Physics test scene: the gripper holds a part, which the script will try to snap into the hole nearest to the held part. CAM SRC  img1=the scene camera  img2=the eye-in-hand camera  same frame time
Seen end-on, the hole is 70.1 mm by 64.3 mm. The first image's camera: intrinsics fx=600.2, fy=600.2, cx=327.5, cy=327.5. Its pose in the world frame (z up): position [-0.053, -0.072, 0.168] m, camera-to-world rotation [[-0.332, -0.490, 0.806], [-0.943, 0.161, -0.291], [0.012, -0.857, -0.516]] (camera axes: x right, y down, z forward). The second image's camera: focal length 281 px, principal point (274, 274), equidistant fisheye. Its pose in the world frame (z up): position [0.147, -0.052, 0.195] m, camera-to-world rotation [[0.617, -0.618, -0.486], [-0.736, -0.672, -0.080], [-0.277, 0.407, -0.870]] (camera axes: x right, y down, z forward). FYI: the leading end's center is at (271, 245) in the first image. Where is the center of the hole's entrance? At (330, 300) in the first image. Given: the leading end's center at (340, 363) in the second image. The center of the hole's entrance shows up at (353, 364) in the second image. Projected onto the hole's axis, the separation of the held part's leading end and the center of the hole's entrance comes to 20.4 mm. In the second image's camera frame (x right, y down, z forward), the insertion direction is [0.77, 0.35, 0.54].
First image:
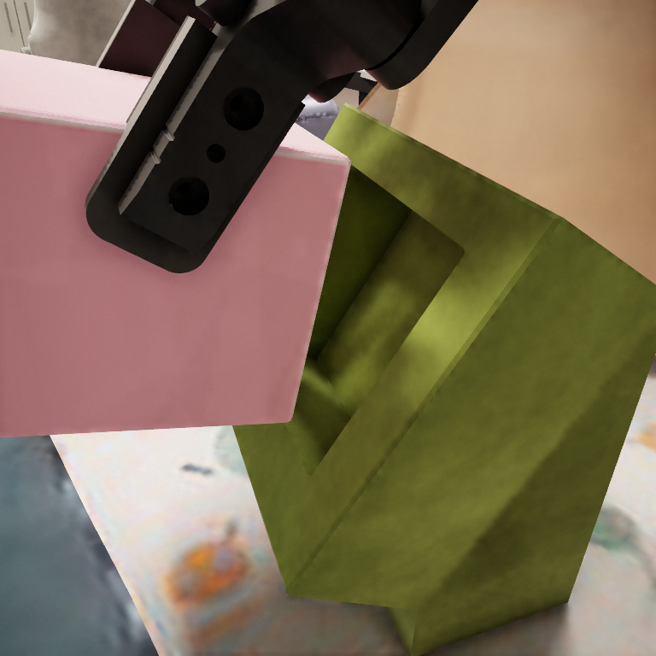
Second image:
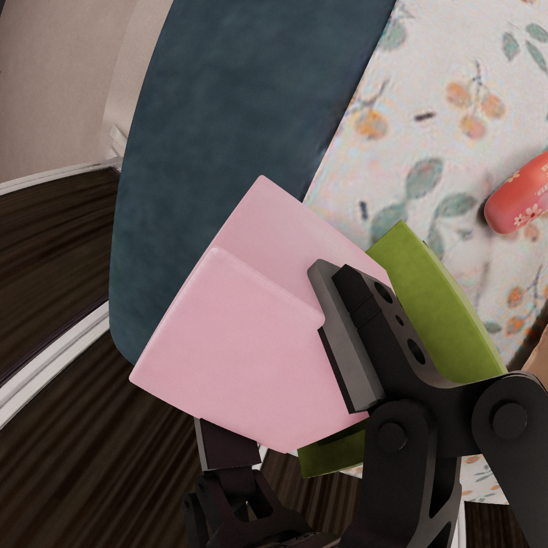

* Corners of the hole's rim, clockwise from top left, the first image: (346, 161), (466, 250), (309, 478), (244, 332)
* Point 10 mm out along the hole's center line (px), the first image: (300, 287)
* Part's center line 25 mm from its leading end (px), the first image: (173, 238)
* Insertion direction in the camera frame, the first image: [0.79, 0.33, 0.52]
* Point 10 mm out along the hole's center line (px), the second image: (341, 361)
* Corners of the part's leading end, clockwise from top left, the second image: (294, 349), (386, 269), (427, 385), (285, 455)
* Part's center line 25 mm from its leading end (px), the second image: (294, 336)
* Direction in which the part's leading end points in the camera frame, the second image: [0.81, 0.54, 0.24]
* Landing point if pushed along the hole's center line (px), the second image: (366, 368)
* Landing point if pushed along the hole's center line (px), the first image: (333, 274)
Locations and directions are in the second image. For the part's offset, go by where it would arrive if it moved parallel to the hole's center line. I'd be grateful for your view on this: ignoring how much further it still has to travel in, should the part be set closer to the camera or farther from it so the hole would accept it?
farther
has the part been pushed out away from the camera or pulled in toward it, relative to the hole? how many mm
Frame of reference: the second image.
pulled in toward the camera, 8.1 mm
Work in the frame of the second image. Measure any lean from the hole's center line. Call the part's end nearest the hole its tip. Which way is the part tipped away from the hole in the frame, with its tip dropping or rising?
dropping
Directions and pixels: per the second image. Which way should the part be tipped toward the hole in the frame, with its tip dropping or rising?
rising
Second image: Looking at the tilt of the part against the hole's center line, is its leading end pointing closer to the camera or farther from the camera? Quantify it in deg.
15° closer
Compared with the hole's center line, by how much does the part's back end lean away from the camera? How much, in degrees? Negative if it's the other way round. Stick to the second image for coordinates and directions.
15
